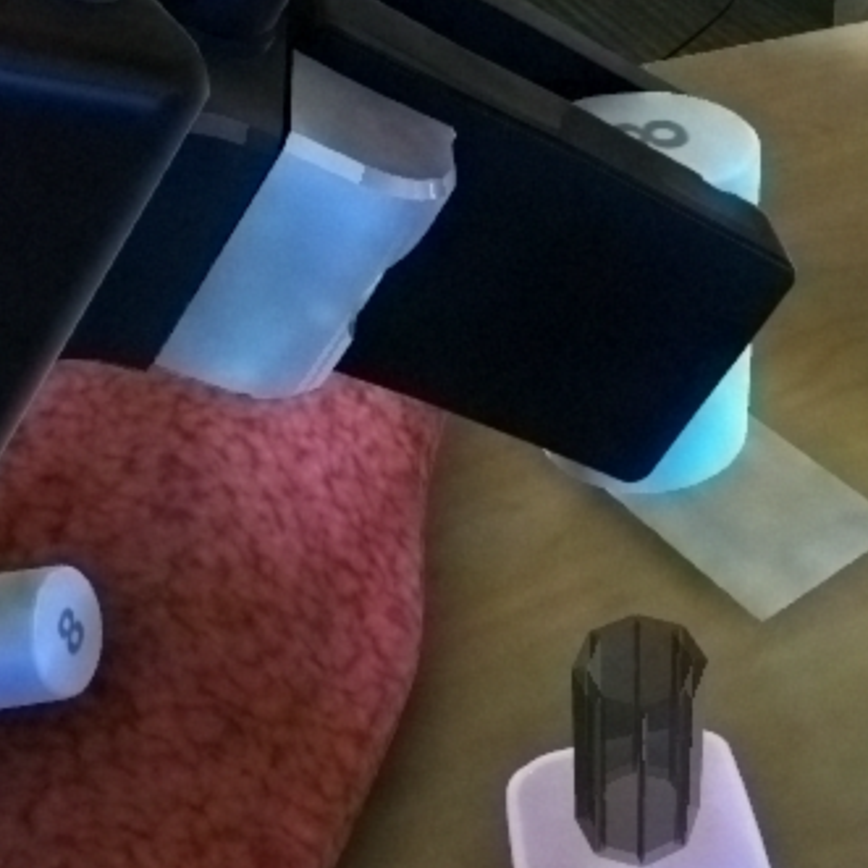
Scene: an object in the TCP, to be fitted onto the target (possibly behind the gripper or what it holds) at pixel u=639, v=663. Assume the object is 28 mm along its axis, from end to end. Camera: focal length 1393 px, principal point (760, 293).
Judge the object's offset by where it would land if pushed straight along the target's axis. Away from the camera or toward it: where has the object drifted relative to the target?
Toward it
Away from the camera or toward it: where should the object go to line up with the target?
Away from it
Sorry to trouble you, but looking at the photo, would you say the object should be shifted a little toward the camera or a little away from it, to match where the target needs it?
away
